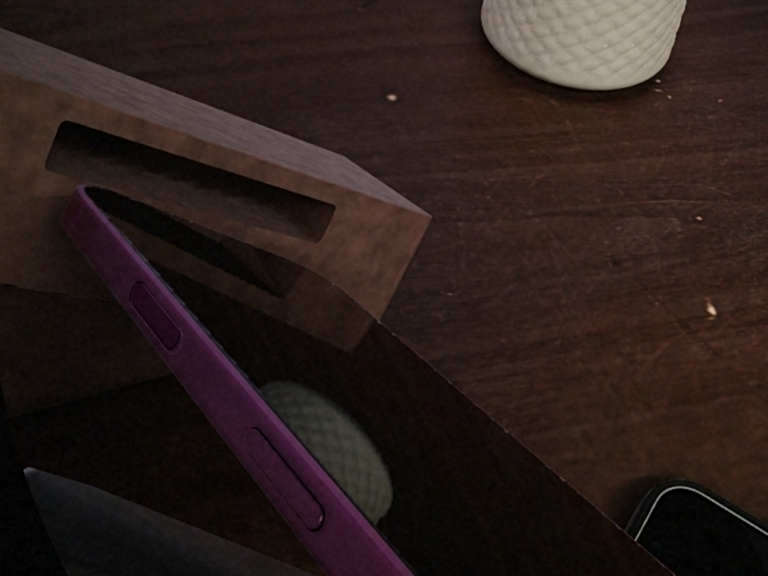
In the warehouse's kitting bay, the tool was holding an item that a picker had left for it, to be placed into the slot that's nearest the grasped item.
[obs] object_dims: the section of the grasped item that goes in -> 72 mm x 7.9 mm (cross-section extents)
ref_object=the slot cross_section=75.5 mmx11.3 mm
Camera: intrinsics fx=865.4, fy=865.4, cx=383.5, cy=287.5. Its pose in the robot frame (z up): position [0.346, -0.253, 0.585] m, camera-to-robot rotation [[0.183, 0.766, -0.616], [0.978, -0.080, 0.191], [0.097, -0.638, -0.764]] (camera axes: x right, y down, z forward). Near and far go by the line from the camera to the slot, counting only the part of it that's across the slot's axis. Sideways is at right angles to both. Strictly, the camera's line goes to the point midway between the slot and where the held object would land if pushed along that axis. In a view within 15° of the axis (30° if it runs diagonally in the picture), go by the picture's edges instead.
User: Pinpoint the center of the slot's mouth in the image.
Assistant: (208, 189)

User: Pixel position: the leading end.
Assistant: (201, 242)

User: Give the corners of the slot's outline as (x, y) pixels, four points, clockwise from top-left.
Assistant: (62, 118), (337, 205), (319, 243), (42, 169)

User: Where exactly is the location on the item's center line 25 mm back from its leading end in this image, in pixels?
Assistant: (252, 293)

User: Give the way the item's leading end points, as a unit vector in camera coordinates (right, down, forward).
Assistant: [-0.56, -0.45, 0.69]

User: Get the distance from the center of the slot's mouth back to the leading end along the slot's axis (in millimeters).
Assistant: 13

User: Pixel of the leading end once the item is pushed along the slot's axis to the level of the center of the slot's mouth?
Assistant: (177, 218)

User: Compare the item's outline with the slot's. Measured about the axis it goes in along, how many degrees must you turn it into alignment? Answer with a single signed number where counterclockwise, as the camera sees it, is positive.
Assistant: +6 degrees

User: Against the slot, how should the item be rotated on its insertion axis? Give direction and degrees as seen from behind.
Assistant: Anticlockwise 6°

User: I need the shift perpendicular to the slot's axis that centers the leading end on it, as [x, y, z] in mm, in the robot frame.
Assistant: [-4.5, 7.5, 4.0]

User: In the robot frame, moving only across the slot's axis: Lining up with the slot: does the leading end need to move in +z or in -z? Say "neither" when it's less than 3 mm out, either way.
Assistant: +z

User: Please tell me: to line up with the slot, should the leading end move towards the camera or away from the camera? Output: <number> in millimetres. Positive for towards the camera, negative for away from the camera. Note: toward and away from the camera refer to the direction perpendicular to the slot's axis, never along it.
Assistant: 0

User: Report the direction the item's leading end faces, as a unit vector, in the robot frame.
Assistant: [-0.88, -0.38, -0.29]

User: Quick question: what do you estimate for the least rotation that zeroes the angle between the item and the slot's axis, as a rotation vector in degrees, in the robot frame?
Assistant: [0, 1, 0]

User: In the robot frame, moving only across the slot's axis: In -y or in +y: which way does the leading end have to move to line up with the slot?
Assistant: +y

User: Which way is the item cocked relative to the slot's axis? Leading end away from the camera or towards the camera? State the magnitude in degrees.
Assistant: 1° away
